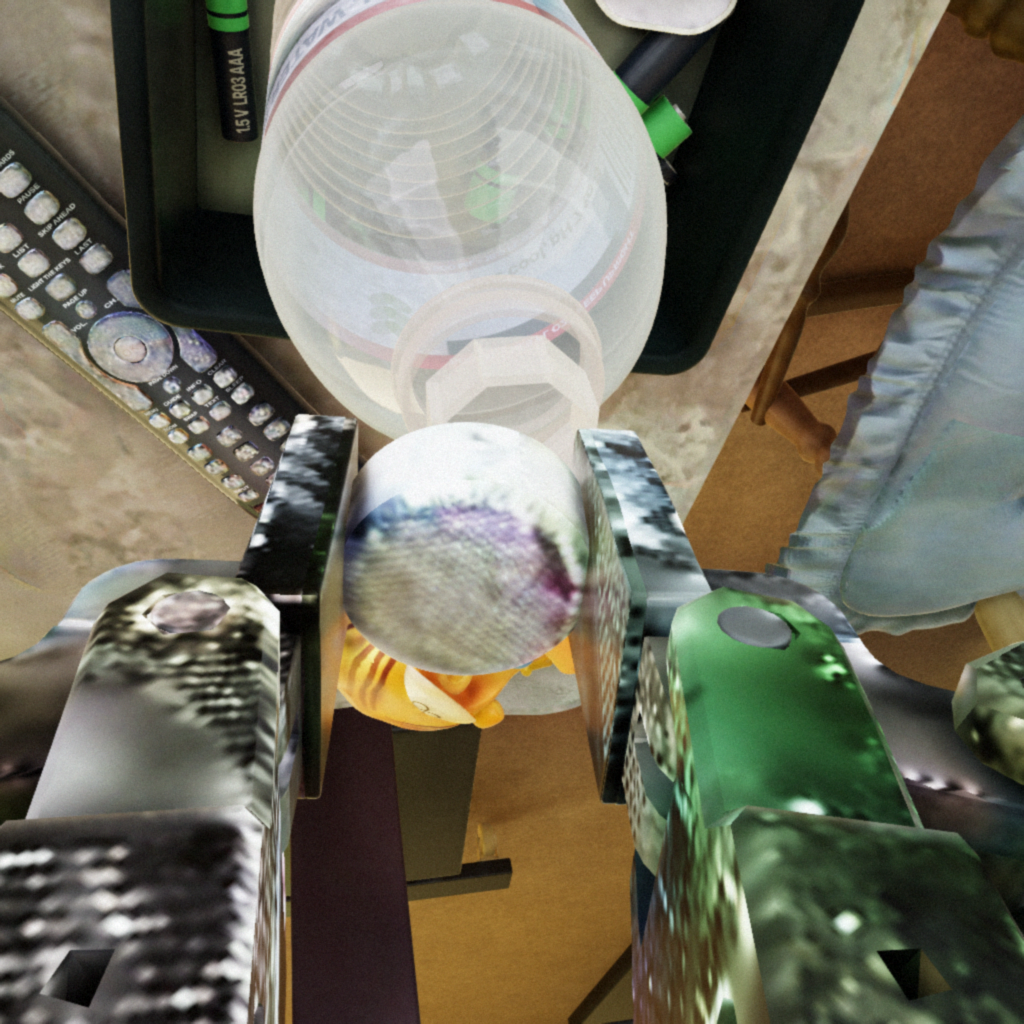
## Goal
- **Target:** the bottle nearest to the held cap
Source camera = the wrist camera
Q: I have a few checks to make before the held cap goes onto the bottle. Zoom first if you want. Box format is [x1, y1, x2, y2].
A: [190, 290, 750, 850]
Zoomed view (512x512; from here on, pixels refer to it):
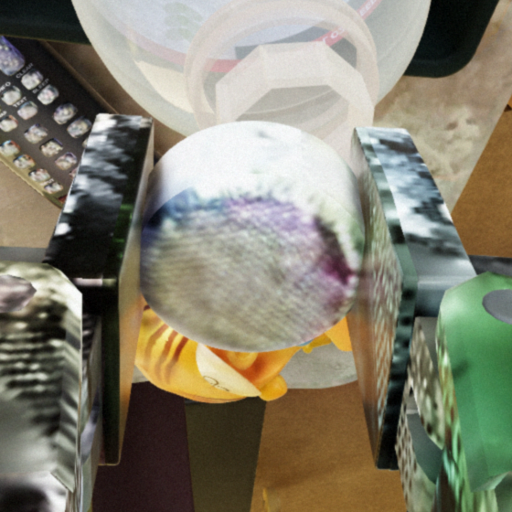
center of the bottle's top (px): (297, 139)
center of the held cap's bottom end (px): (252, 216)
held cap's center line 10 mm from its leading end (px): (252, 270)
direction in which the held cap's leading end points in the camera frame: [-0.04, -0.59, 0.81]
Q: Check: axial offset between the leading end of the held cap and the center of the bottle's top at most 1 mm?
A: no
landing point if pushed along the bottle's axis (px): (239, 142)
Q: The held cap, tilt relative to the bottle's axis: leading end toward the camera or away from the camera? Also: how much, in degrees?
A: 10° away
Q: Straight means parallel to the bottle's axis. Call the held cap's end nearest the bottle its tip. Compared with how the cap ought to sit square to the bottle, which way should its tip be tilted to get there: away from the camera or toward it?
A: Toward it
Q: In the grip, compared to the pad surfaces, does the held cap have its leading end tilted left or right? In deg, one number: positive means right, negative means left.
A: 0
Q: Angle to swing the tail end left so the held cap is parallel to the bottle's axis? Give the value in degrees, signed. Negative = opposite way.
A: -6
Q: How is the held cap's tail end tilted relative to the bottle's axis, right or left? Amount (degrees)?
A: 6° left
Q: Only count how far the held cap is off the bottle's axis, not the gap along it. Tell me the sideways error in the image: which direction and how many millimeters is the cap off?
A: Left, 7.5 mm
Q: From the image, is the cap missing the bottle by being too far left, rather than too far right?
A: Yes
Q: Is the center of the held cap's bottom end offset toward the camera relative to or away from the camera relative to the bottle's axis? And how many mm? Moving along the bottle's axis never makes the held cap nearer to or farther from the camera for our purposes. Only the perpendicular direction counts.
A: 1.6 mm toward
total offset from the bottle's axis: 7.7 mm
